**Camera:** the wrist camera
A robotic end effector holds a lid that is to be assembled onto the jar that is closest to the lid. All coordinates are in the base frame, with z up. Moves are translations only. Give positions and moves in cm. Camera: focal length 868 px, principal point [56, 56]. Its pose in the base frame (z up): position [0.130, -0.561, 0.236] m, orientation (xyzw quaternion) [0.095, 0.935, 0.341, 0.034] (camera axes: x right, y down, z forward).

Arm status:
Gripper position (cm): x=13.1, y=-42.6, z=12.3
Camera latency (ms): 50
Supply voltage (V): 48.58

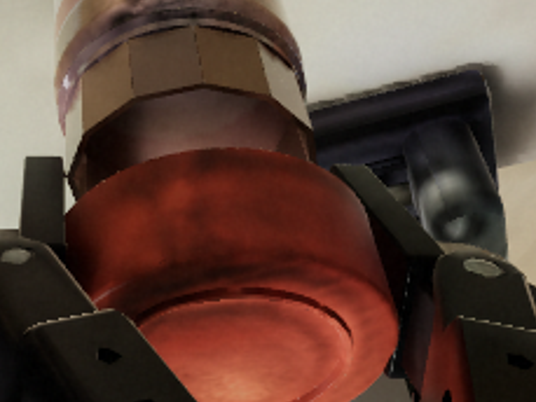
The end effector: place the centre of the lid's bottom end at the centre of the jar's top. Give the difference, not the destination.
x=0.0, y=0.2, z=-2.1

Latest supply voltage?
48.58 V
